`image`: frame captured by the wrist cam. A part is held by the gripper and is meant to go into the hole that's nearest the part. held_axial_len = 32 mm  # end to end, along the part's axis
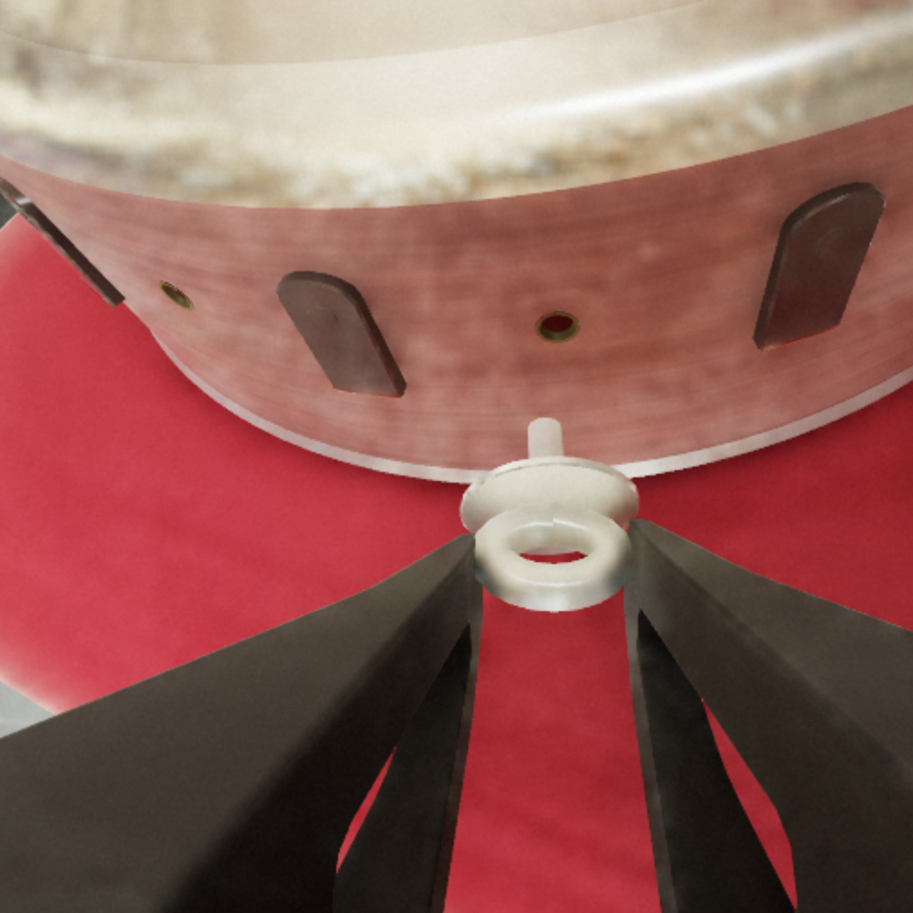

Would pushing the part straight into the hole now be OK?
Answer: No. Swing the part's back end 5 deg away from the camera, pivoting on its leading end. Shift the part 3.0 mm right and 2.6 mm toward the camera. Then guide it straight in.
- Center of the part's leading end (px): [544, 428]
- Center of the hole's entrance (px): [557, 328]
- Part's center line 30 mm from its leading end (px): [555, 598]
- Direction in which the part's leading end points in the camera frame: [-0.02, -0.82, 0.57]
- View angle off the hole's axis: 49 deg
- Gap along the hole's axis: 19.1 mm
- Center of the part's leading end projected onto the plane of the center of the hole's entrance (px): [541, 339]
